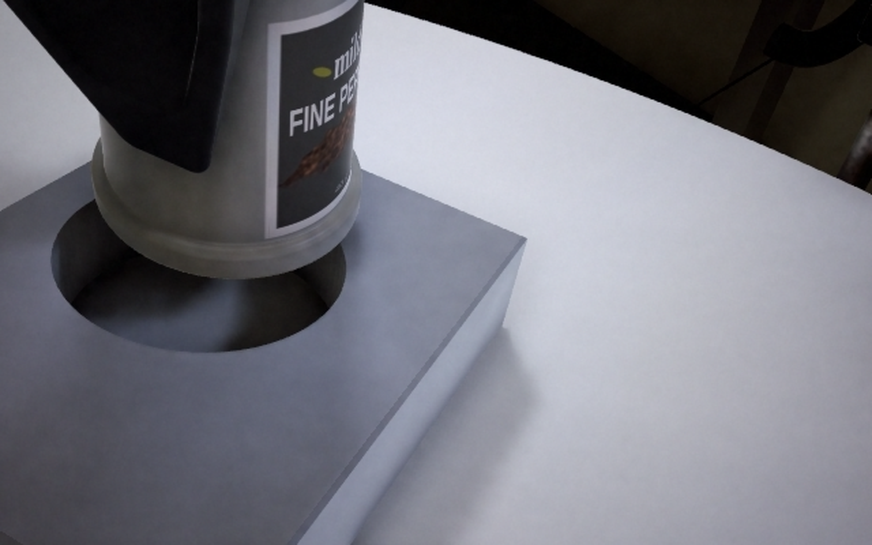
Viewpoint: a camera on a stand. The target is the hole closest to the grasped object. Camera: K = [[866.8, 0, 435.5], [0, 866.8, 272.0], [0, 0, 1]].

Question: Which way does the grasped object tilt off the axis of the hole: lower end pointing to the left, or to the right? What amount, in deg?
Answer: right, 1°

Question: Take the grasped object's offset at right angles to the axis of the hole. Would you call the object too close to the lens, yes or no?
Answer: No

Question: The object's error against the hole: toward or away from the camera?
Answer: Away

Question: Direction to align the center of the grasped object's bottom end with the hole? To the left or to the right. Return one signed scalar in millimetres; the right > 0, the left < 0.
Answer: -4.4

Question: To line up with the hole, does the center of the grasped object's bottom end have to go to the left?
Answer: yes

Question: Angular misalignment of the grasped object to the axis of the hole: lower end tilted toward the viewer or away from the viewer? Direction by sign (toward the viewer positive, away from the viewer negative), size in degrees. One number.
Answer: -8
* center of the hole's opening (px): (204, 254)
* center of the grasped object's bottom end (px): (230, 188)
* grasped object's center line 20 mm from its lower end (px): (230, 97)
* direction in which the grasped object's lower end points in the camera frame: [-0.17, 0.67, 0.72]
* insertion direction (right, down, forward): [-0.17, 0.77, 0.61]
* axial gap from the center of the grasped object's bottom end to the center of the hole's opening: 3.9 mm
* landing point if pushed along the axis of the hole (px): (230, 205)
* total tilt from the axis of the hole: 9°
